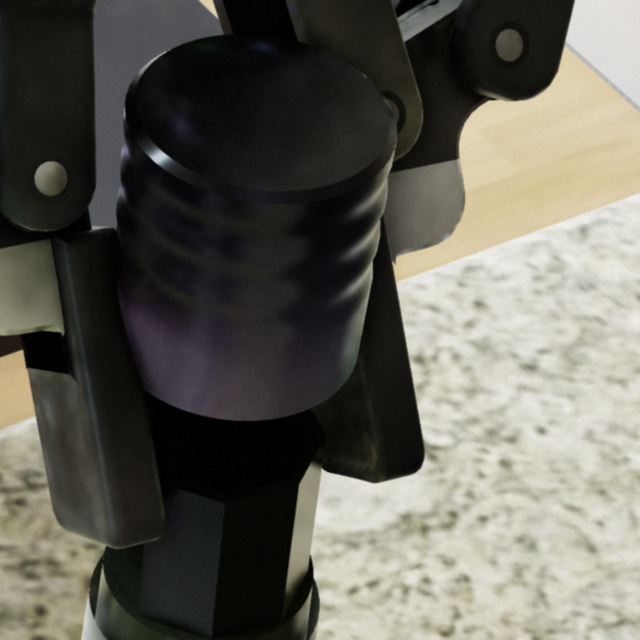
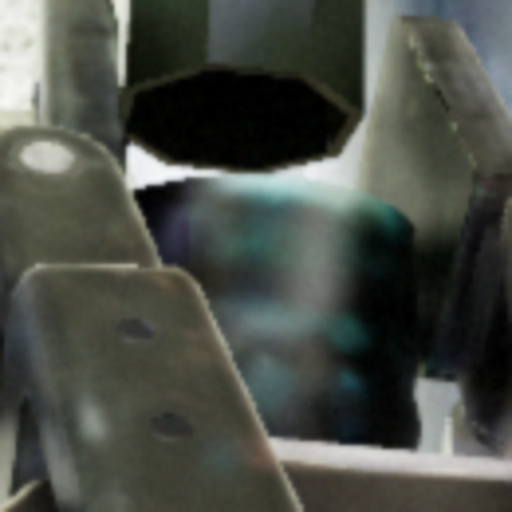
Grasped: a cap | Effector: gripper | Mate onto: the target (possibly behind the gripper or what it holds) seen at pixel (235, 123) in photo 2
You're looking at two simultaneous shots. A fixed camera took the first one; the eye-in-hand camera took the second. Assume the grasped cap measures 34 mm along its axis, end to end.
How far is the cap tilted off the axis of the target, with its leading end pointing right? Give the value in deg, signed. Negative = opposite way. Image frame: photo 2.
-1
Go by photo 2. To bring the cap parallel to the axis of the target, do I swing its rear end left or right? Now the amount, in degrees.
1° left
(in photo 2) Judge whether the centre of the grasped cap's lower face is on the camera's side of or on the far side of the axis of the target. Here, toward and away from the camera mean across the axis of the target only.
camera's side
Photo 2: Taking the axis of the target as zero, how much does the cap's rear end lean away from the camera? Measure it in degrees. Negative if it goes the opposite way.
1
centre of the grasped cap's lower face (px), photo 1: (232, 333)
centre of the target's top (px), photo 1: (223, 429)
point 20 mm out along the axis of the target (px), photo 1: (235, 308)
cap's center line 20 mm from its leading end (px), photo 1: (249, 205)
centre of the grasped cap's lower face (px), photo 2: (249, 237)
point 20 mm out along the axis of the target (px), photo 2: (228, 309)
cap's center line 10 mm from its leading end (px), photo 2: (247, 337)
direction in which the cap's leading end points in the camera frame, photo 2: [0.08, -0.92, 0.39]
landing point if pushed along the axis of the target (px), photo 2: (253, 113)
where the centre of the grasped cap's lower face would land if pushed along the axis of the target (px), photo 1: (224, 413)
